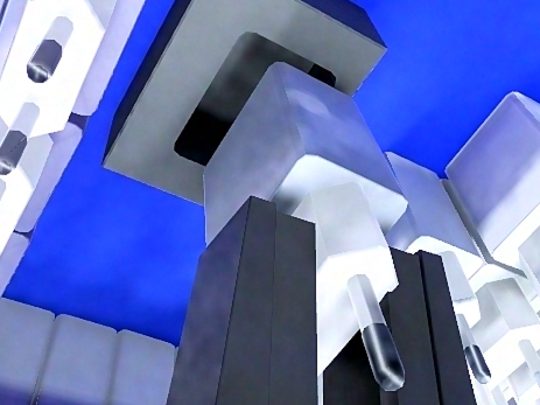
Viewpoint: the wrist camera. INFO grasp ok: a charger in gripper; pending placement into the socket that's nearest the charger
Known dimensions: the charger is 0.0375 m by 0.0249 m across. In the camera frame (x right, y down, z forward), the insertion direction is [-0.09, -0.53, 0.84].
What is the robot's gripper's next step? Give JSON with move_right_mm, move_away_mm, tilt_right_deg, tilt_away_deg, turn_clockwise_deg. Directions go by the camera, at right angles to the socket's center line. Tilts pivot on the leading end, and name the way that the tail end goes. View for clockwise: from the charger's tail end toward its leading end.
{"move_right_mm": -5.4, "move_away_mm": -2.0, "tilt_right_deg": -2, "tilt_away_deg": 3, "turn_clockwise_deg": -1}
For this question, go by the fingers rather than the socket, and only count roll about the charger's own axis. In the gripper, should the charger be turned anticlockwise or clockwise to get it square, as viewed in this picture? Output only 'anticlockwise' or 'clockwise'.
anticlockwise
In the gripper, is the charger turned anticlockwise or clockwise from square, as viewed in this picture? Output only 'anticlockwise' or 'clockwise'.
clockwise
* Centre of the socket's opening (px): (253, 115)
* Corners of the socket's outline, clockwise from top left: (244, 26), (341, 76), (260, 189), (169, 151)
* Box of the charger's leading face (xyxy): [199, 55, 359, 209]
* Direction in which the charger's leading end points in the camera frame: [-0.12, -0.48, 0.87]
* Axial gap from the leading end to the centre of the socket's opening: 0.0098 m
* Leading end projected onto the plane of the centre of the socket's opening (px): (274, 118)
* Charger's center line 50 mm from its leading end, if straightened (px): (305, 289)
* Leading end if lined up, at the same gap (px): (255, 135)
